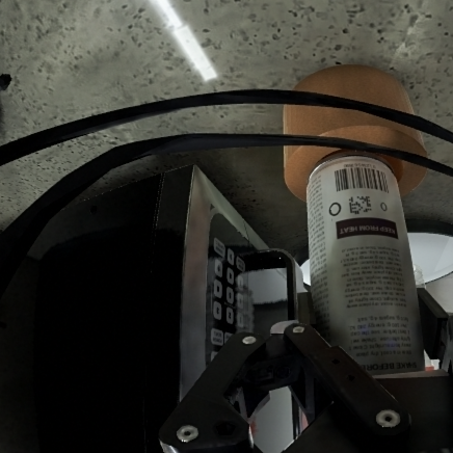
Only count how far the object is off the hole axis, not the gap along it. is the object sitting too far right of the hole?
no
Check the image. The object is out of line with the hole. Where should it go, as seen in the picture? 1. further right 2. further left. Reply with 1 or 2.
1
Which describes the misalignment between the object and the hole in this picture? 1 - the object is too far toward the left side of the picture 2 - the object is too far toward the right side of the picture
1
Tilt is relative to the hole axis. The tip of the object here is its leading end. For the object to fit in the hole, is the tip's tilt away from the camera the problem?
Yes
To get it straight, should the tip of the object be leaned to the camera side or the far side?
Lean it 4° to the camera side.
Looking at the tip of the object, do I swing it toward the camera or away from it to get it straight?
Toward
